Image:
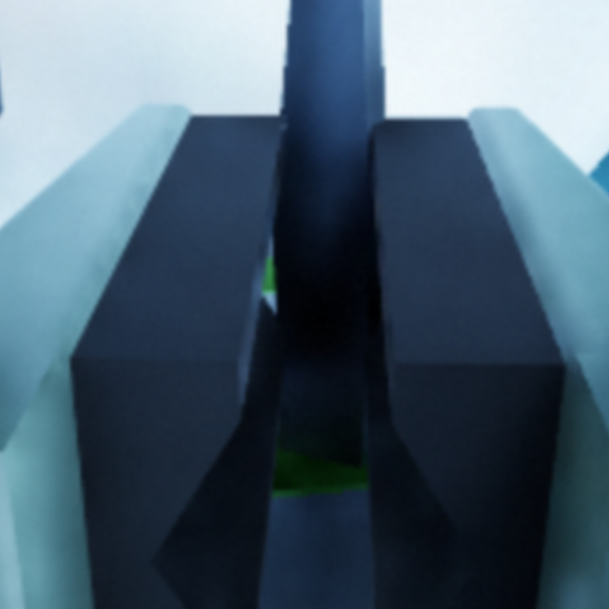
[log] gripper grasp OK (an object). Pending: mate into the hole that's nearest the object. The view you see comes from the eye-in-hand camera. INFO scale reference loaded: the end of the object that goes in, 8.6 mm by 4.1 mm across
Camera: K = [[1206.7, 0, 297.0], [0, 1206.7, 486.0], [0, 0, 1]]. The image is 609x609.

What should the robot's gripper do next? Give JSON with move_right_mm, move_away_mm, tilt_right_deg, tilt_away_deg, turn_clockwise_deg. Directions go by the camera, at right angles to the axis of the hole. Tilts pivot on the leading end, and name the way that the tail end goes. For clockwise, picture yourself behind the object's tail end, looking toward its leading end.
{"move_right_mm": 0.5, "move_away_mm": 0.4, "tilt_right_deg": 0, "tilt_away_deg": -5, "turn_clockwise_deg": -37}
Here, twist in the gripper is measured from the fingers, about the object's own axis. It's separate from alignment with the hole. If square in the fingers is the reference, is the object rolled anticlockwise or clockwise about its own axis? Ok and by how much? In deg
26° clockwise
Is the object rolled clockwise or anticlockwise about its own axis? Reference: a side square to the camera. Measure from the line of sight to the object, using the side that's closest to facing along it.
Clockwise
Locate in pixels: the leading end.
[330, 451]
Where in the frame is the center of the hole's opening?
[336, 455]
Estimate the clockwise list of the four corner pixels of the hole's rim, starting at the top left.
[249, 435], [401, 422], [428, 477], [264, 492]
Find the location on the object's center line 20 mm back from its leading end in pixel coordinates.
[333, 233]
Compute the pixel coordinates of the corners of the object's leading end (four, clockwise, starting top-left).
[280, 450], [300, 434], [380, 452], [361, 469]
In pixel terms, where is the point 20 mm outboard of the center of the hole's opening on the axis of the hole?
[338, 246]
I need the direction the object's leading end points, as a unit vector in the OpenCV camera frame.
[0.00, 0.89, 0.46]
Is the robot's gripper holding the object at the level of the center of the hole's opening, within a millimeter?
Yes
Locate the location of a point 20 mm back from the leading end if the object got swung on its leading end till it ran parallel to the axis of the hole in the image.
[331, 240]
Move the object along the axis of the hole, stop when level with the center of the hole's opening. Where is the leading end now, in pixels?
[330, 458]
